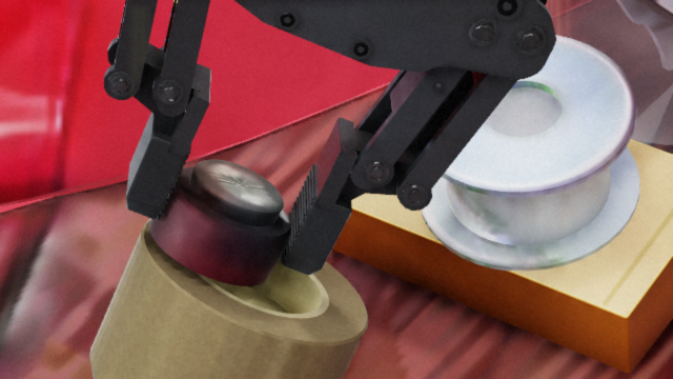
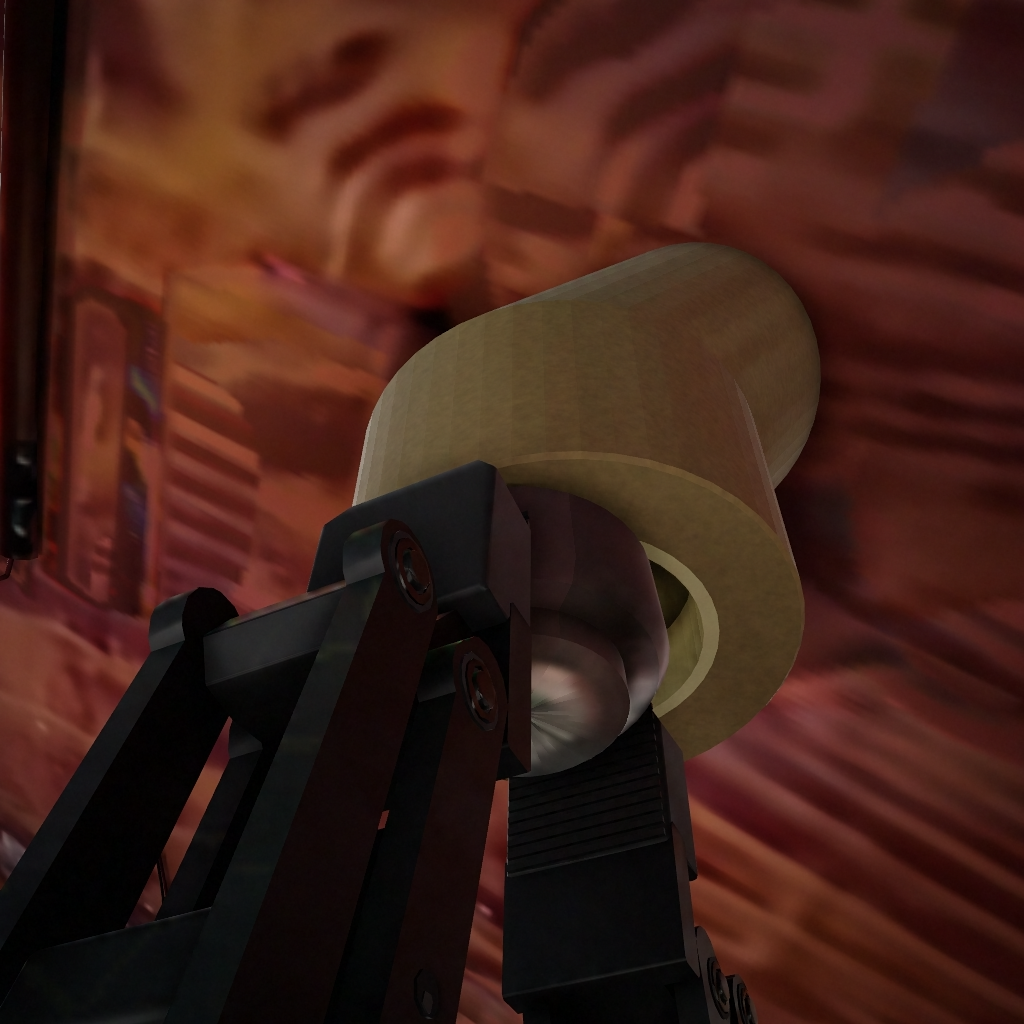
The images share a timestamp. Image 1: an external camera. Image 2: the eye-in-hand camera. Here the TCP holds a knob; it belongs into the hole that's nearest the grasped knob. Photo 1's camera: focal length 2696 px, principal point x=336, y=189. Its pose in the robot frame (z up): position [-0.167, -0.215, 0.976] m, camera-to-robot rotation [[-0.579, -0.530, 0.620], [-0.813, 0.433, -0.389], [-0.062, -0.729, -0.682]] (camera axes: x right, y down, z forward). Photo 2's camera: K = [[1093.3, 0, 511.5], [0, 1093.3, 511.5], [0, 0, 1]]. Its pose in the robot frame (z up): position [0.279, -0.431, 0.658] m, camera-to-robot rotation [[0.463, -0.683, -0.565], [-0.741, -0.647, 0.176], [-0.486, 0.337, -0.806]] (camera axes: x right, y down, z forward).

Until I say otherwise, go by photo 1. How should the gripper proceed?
Move the knob 11.6 mm right and 2.6 mm away from the camera. Then guide it straight in.

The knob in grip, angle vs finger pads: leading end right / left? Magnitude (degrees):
0.0°

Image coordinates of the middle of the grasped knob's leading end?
x=209, y=249

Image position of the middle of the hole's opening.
x=256, y=274

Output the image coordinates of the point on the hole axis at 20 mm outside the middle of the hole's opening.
x=291, y=197

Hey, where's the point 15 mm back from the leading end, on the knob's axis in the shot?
x=236, y=192

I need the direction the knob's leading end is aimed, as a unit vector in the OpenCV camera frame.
[-0.41, 0.84, 0.36]

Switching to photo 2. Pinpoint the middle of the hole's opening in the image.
x=567, y=644

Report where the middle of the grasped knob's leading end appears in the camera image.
x=519, y=589

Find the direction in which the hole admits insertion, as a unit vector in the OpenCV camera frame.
[0.01, -0.63, 0.77]

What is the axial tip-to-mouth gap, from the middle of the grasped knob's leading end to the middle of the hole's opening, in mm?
1.9 mm

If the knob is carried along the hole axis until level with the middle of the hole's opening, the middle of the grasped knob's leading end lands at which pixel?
x=519, y=577

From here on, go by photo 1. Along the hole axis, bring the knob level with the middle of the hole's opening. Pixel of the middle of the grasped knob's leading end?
x=206, y=257

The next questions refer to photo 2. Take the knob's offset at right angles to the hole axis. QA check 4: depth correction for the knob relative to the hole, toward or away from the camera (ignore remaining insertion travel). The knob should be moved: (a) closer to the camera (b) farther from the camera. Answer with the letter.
b

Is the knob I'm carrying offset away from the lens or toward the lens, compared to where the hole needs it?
It's offset toward the lens.
